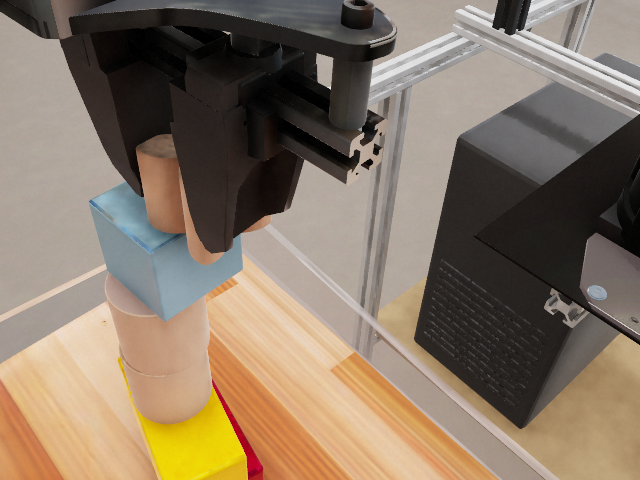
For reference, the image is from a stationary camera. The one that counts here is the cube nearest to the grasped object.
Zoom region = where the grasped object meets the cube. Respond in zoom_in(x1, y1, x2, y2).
zoom_in(10, 20, 400, 410)
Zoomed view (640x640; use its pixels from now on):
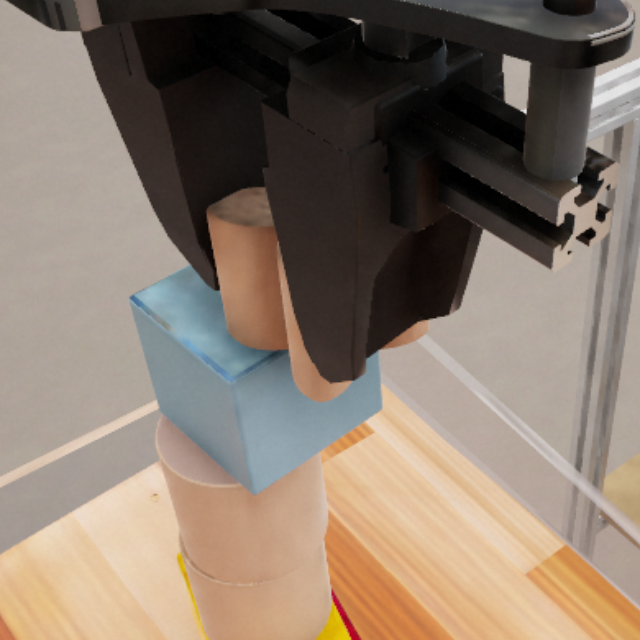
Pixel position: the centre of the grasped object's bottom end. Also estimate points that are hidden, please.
(328, 327)
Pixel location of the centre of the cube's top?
(252, 294)
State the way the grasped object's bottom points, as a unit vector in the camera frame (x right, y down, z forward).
[-0.05, 0.71, 0.70]
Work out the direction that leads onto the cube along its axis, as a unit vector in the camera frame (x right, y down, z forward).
[-0.03, 0.72, 0.70]
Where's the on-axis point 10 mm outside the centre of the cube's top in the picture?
(244, 248)
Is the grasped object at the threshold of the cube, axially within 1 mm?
yes
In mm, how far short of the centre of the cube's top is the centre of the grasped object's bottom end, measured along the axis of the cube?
0.6 mm
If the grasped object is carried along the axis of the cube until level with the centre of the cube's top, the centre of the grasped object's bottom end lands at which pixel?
(329, 329)
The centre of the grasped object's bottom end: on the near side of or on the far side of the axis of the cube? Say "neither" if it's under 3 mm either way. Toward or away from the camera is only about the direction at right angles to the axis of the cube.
near side
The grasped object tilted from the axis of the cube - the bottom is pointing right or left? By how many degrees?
left, 1 degree
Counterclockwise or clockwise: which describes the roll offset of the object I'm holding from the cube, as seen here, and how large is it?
Counterclockwise, 2°.
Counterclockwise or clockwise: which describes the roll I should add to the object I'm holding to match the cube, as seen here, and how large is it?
Clockwise, 2°.
